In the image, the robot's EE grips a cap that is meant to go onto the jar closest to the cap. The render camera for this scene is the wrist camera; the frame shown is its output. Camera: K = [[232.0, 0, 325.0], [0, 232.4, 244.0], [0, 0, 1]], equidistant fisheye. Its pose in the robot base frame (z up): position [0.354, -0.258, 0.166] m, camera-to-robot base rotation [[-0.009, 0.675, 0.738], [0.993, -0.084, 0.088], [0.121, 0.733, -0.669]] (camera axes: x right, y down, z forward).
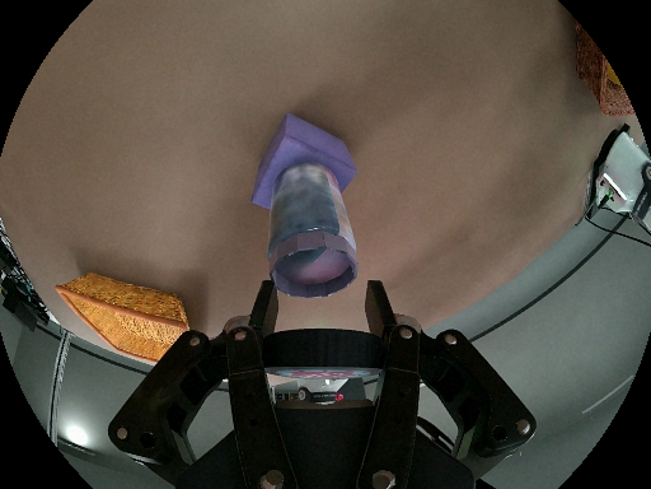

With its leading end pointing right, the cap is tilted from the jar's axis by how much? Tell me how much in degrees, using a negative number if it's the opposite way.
+7
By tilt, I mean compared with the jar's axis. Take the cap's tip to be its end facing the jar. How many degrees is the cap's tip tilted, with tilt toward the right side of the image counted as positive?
7°
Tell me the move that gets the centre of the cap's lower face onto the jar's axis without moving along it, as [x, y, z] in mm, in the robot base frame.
[-2.5, 0.0, 0.0]
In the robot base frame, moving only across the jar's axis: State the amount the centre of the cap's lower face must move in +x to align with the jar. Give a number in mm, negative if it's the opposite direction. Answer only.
-2.5
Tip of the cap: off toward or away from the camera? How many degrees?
Toward, 4°
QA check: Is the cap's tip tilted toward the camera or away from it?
The tip is tilted 4° toward the camera.
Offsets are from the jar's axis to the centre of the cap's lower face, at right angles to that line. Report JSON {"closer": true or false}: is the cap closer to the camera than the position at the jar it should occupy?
{"closer": false}
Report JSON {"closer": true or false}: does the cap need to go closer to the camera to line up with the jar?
{"closer": true}
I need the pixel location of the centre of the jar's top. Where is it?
(314, 276)
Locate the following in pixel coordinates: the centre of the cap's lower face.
(322, 345)
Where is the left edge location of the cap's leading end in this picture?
(265, 342)
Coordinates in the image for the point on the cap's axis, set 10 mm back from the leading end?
(322, 367)
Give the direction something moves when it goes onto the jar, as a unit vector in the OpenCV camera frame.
[-0.12, -0.73, 0.67]
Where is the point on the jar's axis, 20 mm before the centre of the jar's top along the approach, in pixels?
(319, 311)
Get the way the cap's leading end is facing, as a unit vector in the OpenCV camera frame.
[0.00, -0.79, 0.61]
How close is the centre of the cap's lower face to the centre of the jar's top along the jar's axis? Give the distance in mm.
35.4 mm
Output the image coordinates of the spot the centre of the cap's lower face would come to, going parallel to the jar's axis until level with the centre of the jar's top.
(315, 279)
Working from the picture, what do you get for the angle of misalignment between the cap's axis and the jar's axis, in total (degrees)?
8 degrees
